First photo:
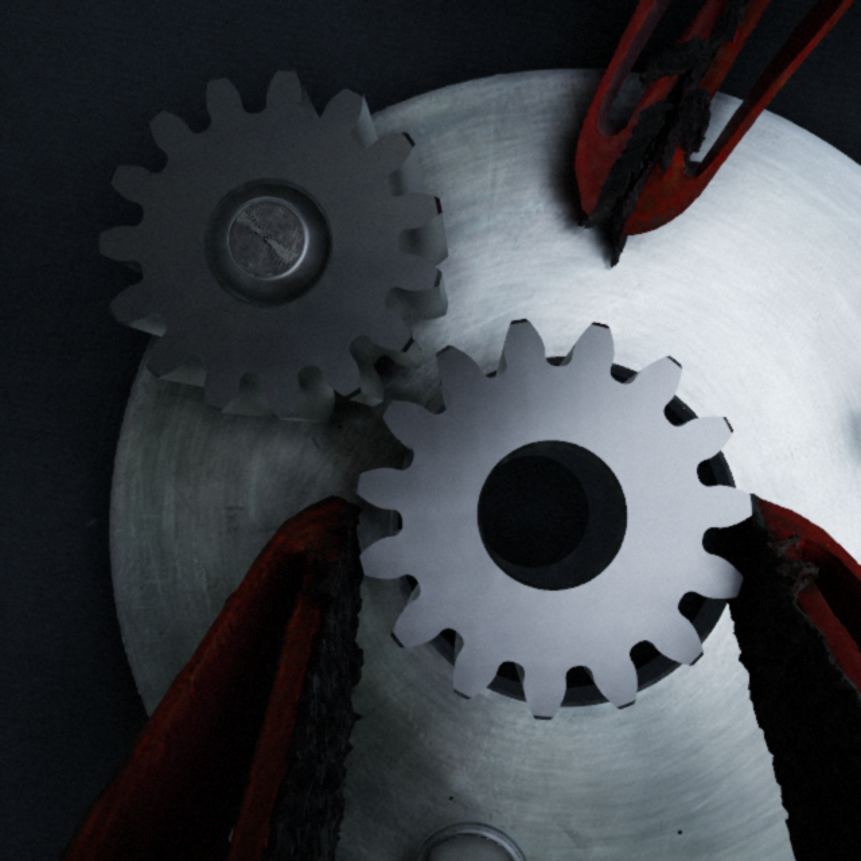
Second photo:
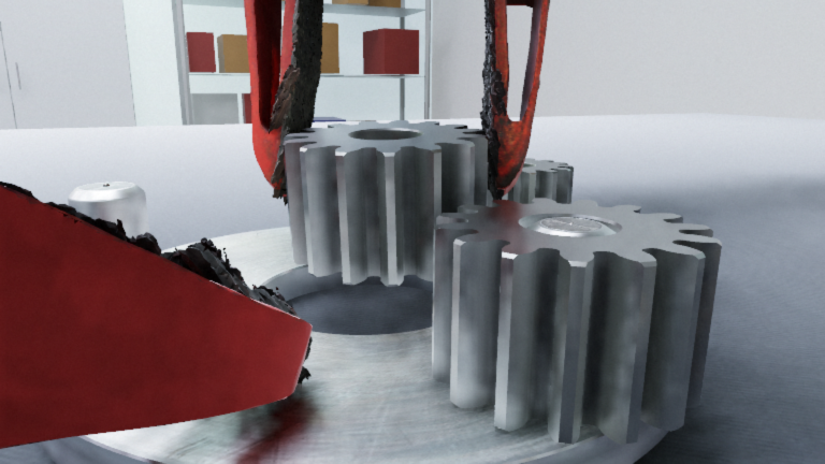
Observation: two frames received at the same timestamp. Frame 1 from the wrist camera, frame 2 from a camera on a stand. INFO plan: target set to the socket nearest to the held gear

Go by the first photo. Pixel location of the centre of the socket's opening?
(564, 531)
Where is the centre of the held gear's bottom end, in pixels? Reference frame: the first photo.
(532, 511)
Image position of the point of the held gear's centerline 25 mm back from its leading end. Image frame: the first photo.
(551, 514)
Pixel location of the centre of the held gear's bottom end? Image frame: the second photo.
(389, 248)
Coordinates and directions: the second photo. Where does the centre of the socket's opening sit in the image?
(368, 289)
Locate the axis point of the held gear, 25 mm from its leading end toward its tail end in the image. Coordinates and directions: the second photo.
(385, 135)
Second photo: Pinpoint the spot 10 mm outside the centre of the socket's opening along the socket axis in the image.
(368, 247)
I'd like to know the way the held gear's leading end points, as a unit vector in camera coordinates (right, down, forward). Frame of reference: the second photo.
[0.02, 0.95, 0.31]
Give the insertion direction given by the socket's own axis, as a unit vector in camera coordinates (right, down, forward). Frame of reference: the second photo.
[0.00, 0.97, 0.24]
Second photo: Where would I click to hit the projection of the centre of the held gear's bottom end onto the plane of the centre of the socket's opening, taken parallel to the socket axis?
(389, 295)
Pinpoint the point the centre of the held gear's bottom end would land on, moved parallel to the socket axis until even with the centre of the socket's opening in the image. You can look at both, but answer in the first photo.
(527, 504)
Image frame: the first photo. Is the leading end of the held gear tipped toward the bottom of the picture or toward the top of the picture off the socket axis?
down
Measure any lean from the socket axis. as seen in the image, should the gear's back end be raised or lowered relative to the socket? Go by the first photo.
it should be lowered.
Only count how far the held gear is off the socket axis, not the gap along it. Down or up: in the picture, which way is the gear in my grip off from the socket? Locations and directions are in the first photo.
up
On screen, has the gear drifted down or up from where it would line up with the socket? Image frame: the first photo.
Up
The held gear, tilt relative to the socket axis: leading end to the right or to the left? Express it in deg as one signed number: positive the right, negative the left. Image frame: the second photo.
1.4
